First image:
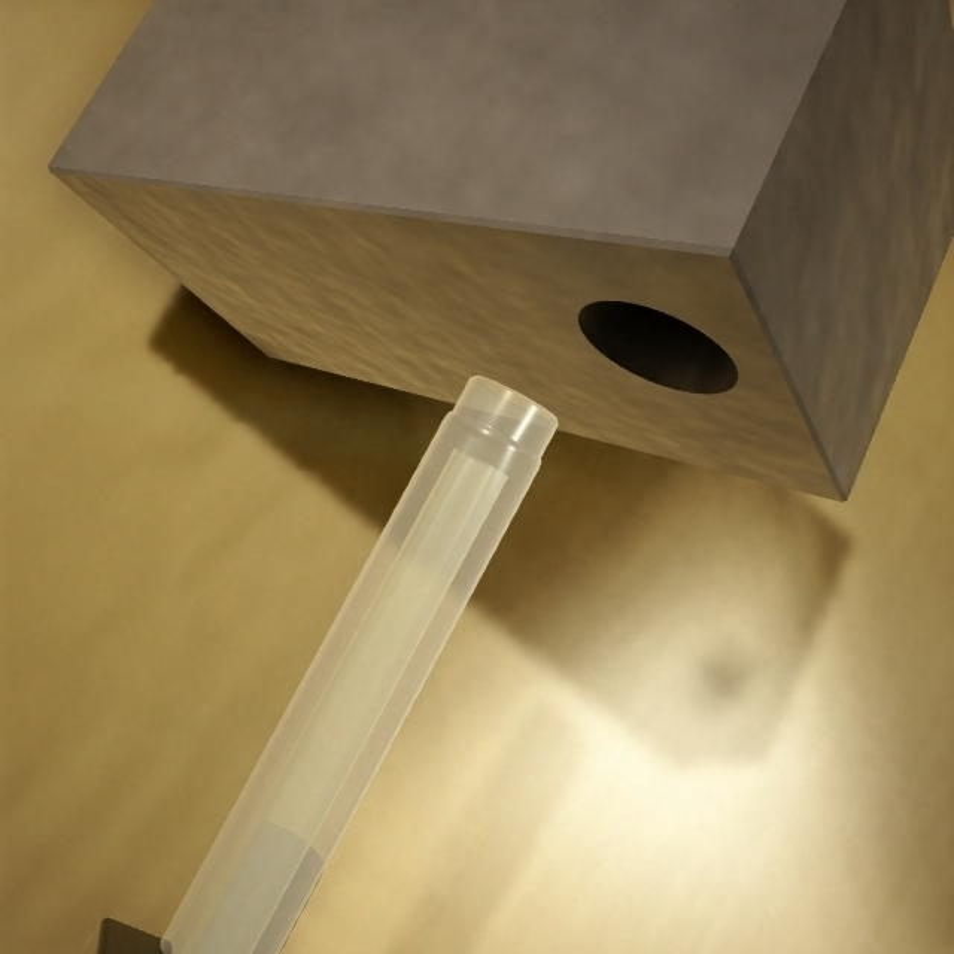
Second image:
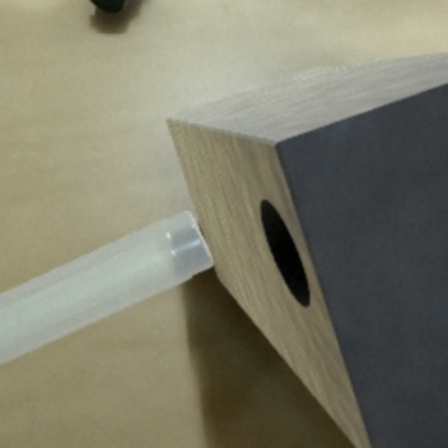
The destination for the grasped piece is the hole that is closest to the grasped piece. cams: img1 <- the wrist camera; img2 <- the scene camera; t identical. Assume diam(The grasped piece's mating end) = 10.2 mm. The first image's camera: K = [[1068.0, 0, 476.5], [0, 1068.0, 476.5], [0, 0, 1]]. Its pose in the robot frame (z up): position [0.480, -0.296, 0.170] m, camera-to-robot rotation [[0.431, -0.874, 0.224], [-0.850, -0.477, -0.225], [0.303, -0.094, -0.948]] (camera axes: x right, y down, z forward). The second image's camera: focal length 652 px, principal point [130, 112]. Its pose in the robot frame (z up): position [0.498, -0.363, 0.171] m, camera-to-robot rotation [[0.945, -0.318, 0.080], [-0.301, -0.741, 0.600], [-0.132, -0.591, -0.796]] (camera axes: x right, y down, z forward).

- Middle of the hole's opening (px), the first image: [656, 349]
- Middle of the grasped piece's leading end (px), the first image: [516, 398]
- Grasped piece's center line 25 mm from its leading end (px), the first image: [391, 629]
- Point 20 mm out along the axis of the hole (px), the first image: [569, 536]
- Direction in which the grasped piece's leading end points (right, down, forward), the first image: [0.47, -0.88, 0.04]
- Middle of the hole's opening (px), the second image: [283, 252]
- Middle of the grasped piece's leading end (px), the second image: [201, 237]
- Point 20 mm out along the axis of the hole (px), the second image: [154, 299]
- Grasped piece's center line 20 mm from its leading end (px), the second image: [88, 288]
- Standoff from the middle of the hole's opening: 9.5 mm
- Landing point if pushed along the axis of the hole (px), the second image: [257, 217]
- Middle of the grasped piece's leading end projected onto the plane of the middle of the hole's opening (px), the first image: [557, 314]
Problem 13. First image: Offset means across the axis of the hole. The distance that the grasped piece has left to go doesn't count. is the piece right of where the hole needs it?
no
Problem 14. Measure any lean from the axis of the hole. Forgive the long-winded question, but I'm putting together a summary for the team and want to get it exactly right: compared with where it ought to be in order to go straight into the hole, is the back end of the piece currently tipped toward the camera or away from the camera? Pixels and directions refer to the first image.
Away
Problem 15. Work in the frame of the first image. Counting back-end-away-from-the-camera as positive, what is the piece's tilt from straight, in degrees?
10 degrees
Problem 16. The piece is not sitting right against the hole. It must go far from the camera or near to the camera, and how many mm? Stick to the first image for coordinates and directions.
Near to the camera, by 2.5 mm.
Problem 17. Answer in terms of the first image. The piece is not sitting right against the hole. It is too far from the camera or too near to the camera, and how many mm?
Too far from the camera, by 2.5 mm.
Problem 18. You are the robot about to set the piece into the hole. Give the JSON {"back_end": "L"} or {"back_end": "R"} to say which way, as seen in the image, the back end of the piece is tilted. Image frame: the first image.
{"back_end": "L"}
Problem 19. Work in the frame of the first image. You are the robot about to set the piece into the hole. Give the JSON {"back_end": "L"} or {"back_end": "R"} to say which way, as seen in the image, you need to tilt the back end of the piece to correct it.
{"back_end": "R"}
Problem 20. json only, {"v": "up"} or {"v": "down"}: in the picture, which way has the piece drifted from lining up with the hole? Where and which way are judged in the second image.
{"v": "up"}
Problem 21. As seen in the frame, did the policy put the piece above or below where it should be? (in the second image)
Above
